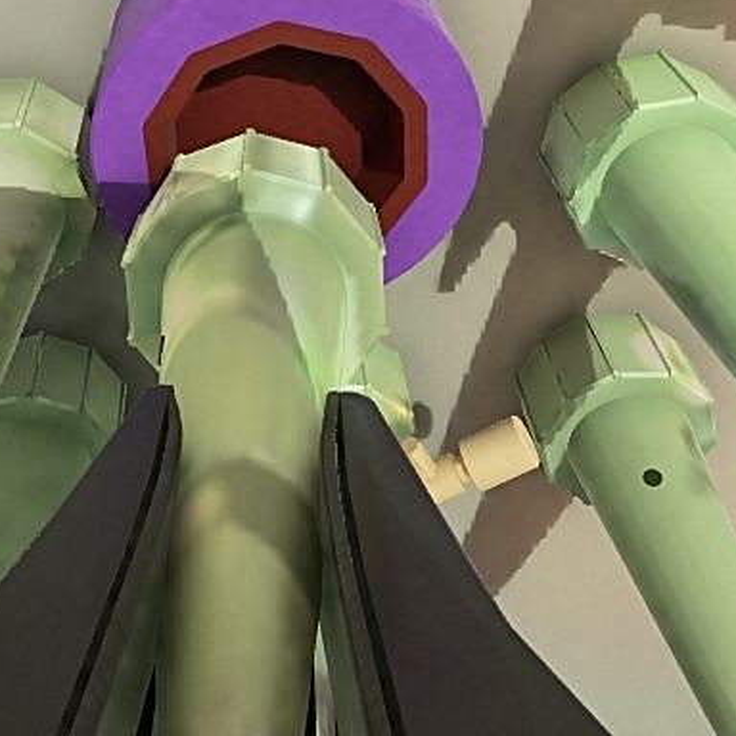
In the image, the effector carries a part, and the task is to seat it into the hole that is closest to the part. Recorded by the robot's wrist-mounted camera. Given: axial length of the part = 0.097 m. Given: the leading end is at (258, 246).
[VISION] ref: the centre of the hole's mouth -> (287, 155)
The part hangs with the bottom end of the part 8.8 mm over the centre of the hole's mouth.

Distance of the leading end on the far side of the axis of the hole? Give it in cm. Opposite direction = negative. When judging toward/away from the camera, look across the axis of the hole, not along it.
+0.8

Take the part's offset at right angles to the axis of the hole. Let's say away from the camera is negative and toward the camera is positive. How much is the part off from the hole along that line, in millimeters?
-8 mm

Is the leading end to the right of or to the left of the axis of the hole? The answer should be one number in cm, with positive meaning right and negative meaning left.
-0.5

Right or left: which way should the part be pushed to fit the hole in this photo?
It should be pushed to the right.

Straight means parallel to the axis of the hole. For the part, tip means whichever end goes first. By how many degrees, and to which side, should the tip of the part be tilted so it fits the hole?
2.2° to the left

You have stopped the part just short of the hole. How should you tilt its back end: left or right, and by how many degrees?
Right, 2.2°

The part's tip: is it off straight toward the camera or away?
Away, by 13.9°.

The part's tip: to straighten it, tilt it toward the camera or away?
Toward, by 13.9°.
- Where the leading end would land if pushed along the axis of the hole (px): (255, 208)
